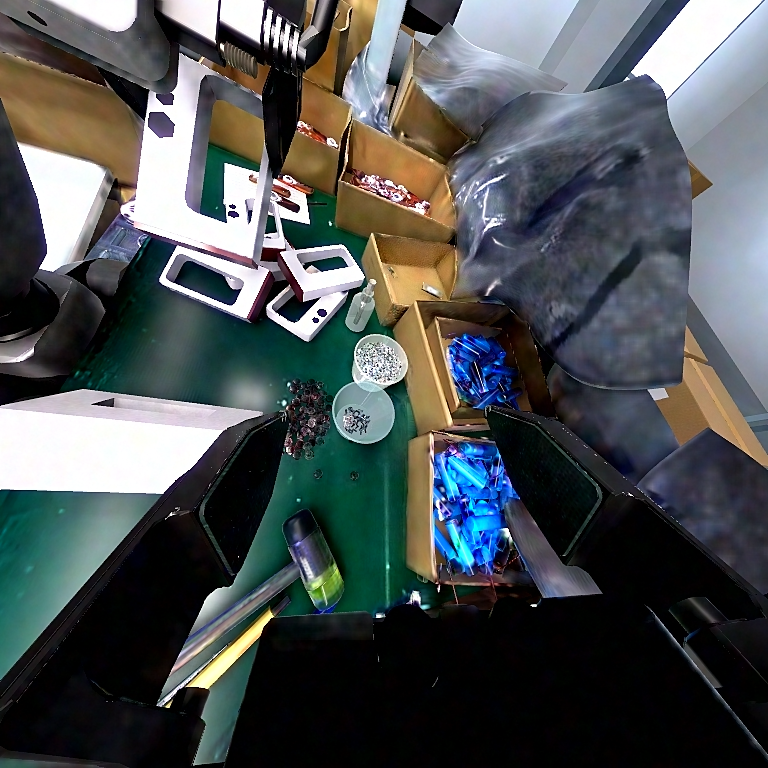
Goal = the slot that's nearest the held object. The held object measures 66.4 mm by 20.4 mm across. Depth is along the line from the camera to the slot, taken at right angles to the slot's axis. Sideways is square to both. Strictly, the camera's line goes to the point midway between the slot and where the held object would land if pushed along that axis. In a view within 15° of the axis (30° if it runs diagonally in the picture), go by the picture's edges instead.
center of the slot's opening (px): (160, 407)
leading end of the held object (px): (202, 251)
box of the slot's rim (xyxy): [89, 397, 216, 417]
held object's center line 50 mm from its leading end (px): (213, 171)
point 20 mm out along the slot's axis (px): (163, 382)
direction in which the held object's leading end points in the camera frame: [-0.25, 0.96, 0.15]
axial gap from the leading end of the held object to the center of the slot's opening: 118.6 mm
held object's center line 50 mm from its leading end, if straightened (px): (213, 174)
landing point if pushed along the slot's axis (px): (180, 416)

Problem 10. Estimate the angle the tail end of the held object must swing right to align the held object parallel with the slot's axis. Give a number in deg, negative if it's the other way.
0

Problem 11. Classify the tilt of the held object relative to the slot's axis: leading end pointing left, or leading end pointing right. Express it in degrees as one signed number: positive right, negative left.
0

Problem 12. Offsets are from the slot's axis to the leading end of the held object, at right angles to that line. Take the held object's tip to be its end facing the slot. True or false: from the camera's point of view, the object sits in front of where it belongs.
True

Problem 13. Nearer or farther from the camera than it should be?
nearer

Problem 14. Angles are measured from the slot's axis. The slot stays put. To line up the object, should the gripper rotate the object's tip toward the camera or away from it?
Rotate the tip 4° toward the camera.

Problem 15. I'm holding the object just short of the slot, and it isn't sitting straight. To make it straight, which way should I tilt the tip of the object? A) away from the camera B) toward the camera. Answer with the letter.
B

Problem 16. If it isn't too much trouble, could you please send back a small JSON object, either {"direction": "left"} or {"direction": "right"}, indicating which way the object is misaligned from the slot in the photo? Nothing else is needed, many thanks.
{"direction": "right"}
